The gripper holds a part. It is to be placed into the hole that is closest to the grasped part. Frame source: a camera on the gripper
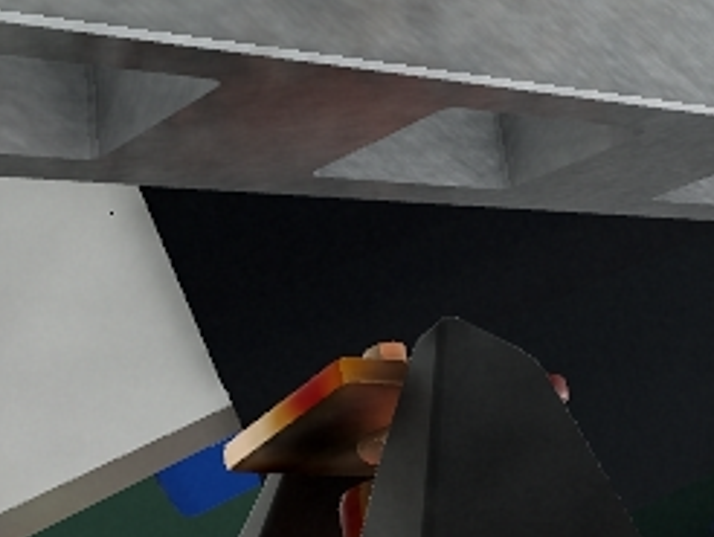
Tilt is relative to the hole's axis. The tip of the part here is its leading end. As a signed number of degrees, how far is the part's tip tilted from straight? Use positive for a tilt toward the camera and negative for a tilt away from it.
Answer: -13.5°

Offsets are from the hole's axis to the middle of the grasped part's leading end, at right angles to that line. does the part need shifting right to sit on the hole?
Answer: yes

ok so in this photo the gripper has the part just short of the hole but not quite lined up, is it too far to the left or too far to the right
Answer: too far to the left

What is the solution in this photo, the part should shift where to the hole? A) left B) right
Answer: B

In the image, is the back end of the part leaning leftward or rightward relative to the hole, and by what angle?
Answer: Rightward, 4.2°

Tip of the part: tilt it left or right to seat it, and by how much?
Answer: Right by 4.2°

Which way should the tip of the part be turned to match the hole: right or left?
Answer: Right
